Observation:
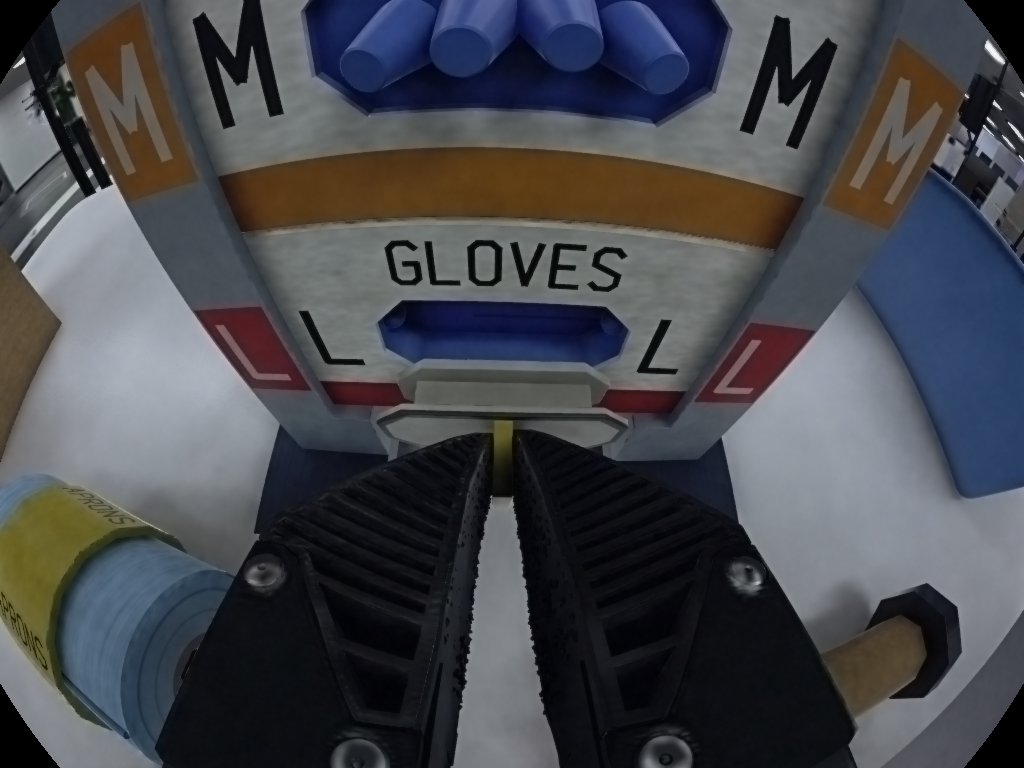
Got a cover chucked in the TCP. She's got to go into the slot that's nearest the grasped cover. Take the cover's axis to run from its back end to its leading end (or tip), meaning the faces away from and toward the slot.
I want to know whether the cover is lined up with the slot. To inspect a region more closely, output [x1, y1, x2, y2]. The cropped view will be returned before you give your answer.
[350, 180, 810, 640]
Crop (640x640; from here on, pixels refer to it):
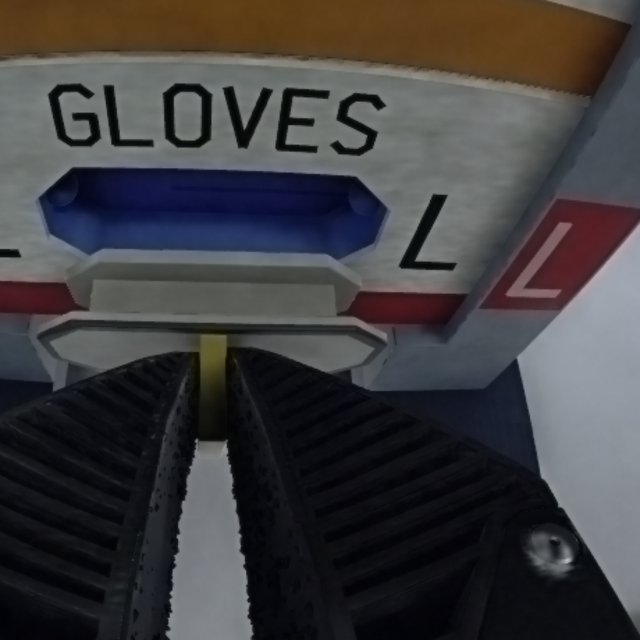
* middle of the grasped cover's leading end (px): (213, 283)
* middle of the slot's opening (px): (211, 224)
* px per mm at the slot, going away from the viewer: 3.8
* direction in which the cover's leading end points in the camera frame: [0.01, -0.91, 0.42]
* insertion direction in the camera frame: [0.01, -0.84, 0.55]
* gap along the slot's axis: 5 mm
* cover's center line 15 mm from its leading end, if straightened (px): (211, 361)
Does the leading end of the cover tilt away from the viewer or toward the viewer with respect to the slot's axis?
toward
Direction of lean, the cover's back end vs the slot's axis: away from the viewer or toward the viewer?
away
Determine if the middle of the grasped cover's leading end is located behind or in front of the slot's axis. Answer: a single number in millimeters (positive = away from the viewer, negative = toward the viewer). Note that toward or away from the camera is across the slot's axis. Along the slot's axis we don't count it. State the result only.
10
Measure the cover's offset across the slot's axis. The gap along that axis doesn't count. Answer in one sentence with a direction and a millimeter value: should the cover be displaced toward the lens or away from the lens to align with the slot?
It should be displaced 10 mm toward the lens.
